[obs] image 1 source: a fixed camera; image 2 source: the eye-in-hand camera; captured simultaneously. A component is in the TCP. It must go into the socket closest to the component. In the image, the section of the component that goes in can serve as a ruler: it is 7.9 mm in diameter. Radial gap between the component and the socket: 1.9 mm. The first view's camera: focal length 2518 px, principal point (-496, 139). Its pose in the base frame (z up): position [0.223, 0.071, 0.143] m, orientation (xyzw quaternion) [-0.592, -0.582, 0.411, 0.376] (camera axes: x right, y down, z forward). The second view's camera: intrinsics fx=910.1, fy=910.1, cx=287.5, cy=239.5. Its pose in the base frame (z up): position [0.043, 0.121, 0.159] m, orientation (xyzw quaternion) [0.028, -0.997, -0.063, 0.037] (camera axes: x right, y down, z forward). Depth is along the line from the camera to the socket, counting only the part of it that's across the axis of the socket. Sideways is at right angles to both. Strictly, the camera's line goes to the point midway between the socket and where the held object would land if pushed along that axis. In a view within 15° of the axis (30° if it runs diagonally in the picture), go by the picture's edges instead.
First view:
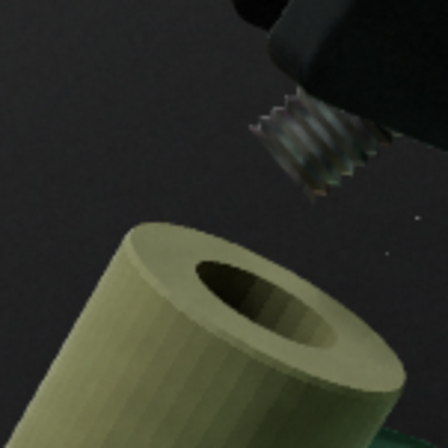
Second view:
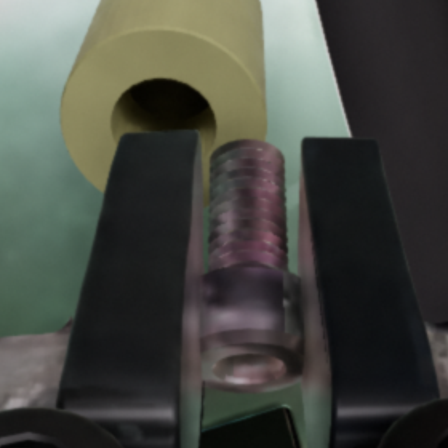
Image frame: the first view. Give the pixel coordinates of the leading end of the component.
(281, 165)
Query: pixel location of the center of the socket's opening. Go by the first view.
(266, 304)
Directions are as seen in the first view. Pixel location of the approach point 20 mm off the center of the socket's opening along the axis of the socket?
(402, 78)
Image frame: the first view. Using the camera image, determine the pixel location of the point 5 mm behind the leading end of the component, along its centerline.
(333, 124)
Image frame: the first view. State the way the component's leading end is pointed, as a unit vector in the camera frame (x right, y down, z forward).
[-0.74, 0.63, 0.23]
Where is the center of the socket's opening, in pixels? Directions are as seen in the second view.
(163, 127)
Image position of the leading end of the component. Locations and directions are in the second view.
(247, 162)
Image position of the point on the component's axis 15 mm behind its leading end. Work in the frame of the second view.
(248, 287)
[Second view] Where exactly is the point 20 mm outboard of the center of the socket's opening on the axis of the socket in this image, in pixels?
(147, 221)
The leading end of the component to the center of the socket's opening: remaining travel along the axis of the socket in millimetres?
8.0 mm
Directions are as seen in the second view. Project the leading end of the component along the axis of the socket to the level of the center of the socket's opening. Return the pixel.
(247, 128)
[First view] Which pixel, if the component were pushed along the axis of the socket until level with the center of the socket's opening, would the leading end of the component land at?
(231, 250)
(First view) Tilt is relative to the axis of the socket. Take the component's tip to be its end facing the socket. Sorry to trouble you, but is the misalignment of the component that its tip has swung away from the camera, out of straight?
No
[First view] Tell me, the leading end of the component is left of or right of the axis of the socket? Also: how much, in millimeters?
4.3 mm left
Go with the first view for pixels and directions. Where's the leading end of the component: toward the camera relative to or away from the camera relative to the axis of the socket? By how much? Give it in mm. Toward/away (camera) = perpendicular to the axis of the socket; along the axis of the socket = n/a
8.2 mm away
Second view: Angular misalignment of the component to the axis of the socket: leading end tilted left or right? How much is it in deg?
3° left
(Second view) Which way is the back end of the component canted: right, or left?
It's canted right.
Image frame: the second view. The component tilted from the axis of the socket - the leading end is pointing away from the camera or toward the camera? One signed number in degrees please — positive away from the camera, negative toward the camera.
-25
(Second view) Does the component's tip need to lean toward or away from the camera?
It needs to lean away from the camera.
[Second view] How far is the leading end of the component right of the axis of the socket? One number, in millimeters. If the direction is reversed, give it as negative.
+9.3
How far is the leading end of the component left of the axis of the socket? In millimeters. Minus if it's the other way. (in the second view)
-9.3
